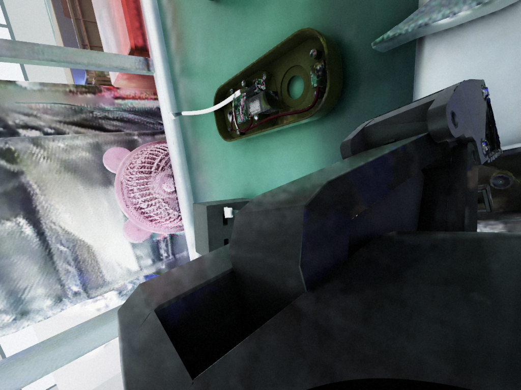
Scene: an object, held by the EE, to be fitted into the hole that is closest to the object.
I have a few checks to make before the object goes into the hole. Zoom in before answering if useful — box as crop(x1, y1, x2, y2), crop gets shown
crop(180, 160, 280, 260)
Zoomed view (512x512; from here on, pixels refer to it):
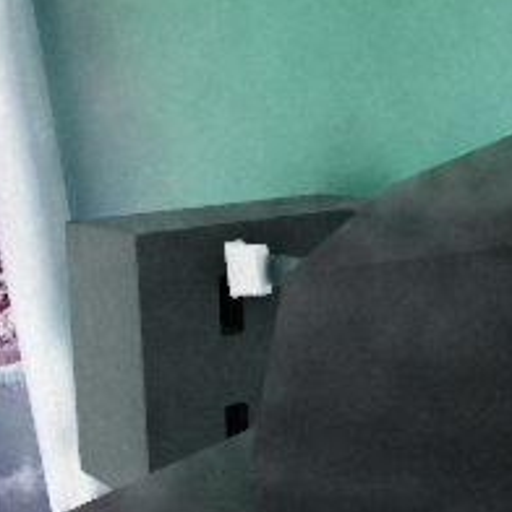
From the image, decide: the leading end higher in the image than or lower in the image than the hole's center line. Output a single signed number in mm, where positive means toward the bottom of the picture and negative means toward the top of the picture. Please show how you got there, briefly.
Leading end at [232, 269], hole at [231, 304]
Gap along the axis ≈ 7.3 mm
Pushed straight in, it lands at [217, 266]
Its miss has a component of 33.9 px toward the top of the picture
Scale that way ≈ 4.05 px/mm
Offset = 33.9 / 4.05 = 8.4 mm
Answer: -8.4
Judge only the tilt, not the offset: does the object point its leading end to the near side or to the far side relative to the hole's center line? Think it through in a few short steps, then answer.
Leading end at [232, 269]
20 mm back along its center line: [276, 263]
If it were straight, that would be at [277, 278]
The difference has a component of 4.3 px to the near side
At about 3.68 px/mm, that's 4.3 / 3.68 = 1.2 mm
Its rear end leans asin(1.2 / 20) = 3° that way, so its leading end points to the far side
Answer: Far side
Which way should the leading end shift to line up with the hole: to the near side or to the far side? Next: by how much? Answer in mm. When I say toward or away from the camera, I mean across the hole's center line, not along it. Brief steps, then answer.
Leading end at [232, 269], hole at [231, 304]
Gap along the axis ≈ 7.3 mm
Pushed straight in, it lands at [217, 266]
Its miss has a component of 22.9 px to the near side
Scale that way ≈ 3.49 px/mm
Offset = 22.9 / 3.49 = 6.6 mm
Answer: Far side, 6.6 mm
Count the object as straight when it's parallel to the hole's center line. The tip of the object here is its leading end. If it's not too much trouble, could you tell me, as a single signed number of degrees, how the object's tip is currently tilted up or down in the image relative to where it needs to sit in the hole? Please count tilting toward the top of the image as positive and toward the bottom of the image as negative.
-10°
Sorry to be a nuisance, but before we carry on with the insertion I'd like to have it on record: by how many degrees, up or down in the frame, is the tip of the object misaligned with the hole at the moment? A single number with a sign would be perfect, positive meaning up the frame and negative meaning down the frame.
-10°
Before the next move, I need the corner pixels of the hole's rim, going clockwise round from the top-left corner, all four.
[217, 275], [241, 271], [244, 332], [221, 337]
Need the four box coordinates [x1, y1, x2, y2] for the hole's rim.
[217, 271, 244, 337]
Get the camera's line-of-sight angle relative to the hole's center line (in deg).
32°
